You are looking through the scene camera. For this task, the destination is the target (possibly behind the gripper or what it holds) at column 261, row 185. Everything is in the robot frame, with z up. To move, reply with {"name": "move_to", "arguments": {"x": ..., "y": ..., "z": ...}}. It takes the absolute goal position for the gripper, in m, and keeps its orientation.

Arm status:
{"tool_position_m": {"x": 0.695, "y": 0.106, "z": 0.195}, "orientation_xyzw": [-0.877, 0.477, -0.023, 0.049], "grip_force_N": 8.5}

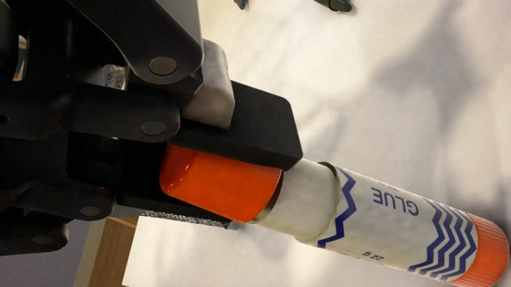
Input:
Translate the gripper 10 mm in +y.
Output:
{"name": "move_to", "arguments": {"x": 0.695, "y": 0.116, "z": 0.195}}
